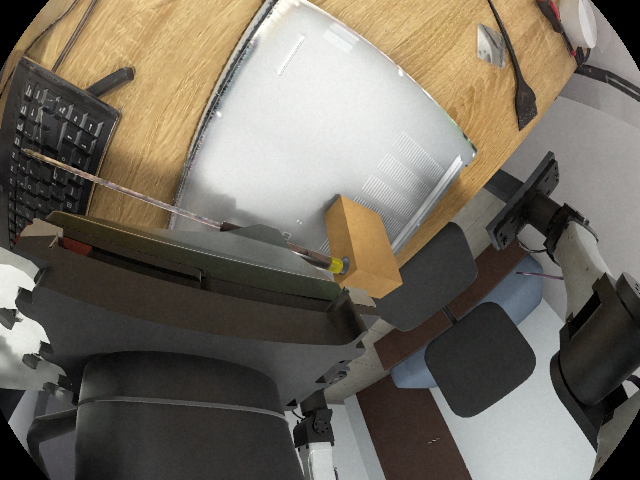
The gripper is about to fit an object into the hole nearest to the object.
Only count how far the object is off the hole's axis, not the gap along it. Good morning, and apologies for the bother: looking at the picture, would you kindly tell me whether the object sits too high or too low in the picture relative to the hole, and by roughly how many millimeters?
Too low, by 1.8 mm
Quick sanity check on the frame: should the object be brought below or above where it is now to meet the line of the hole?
Above
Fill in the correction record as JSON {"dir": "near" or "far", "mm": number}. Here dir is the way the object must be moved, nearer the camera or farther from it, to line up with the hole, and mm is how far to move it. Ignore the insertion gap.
{"dir": "far", "mm": 3.2}
